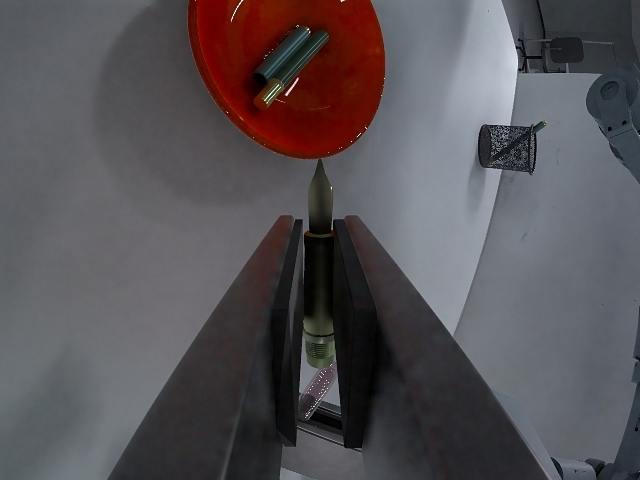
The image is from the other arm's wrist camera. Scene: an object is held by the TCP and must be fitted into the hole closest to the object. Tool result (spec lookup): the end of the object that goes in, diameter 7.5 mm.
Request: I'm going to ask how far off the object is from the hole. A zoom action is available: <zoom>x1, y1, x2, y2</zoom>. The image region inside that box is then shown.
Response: <zoom>250, 310, 380, 440</zoom>
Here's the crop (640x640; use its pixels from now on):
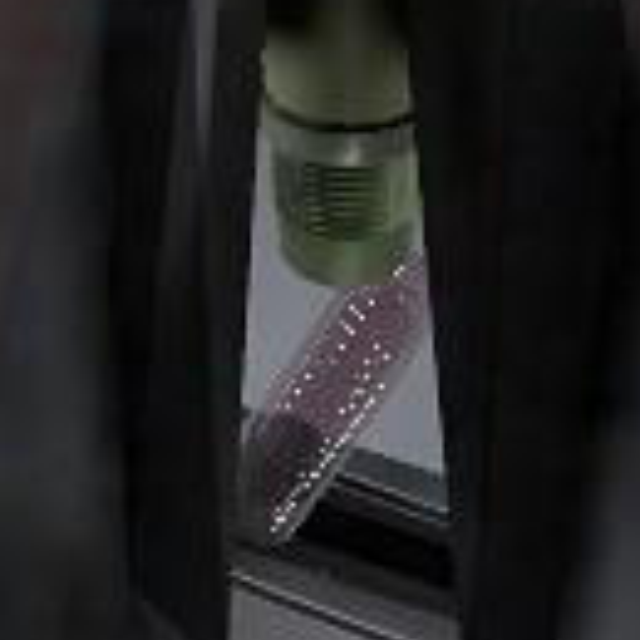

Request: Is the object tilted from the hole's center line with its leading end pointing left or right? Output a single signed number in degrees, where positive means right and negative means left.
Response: 24.3

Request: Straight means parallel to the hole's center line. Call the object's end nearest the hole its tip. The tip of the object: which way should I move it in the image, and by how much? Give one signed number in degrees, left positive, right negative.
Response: 24.3°

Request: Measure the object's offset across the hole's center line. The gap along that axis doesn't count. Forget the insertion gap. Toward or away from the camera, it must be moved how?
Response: Toward the camera

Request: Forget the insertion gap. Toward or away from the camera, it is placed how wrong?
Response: Too far away from the camera

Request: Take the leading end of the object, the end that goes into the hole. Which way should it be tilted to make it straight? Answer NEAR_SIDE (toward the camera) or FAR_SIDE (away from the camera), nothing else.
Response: FAR_SIDE

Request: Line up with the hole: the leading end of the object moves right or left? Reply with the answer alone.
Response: left

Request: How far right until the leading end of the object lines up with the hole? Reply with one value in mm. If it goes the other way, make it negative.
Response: -4
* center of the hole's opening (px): (345, 251)
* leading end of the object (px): (406, 274)
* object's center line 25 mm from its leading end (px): (264, 486)
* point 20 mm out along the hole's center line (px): (345, 471)
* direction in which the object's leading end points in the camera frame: [0.41, -0.85, -0.32]
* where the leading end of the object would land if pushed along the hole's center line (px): (408, 208)
